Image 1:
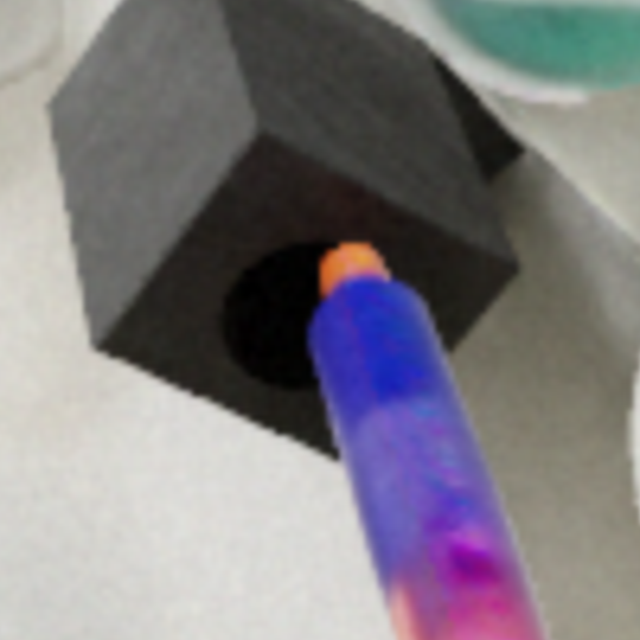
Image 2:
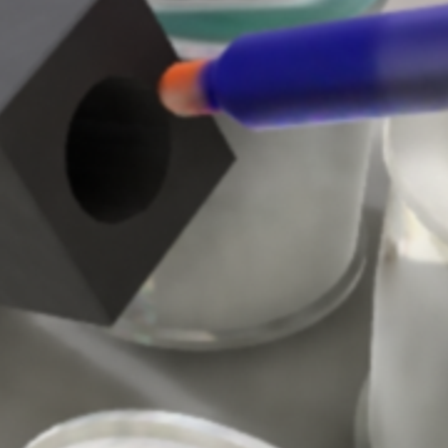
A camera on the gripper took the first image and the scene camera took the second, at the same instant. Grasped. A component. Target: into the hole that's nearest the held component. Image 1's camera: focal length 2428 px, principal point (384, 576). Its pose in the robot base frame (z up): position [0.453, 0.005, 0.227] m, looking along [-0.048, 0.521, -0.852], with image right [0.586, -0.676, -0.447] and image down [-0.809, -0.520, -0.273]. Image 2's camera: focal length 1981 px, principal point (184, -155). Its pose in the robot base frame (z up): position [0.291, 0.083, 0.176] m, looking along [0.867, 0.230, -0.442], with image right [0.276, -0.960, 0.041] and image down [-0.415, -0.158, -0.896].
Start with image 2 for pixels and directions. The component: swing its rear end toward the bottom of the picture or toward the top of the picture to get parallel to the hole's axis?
down

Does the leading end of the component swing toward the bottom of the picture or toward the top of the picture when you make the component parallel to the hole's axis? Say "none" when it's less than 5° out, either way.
up

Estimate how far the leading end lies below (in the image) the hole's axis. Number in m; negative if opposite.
-0.0066

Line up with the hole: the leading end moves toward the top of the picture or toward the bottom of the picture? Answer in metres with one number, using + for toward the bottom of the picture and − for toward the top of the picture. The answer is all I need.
0.0066

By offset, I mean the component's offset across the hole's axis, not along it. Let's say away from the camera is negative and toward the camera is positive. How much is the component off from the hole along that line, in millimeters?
-3.8 mm

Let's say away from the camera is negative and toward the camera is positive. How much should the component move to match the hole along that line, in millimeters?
+3.8 mm
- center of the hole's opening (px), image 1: (309, 316)
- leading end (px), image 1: (349, 265)
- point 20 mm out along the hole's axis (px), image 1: (352, 458)
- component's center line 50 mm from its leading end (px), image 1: (462, 594)
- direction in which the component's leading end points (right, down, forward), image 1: [-0.16, -0.55, 0.82]
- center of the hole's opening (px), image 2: (119, 149)
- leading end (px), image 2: (171, 90)
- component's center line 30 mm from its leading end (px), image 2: (396, 65)
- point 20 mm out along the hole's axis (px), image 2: (263, 165)
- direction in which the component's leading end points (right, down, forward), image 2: [-0.73, 0.16, 0.67]
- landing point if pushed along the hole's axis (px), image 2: (150, 88)
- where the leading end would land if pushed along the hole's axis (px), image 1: (343, 245)
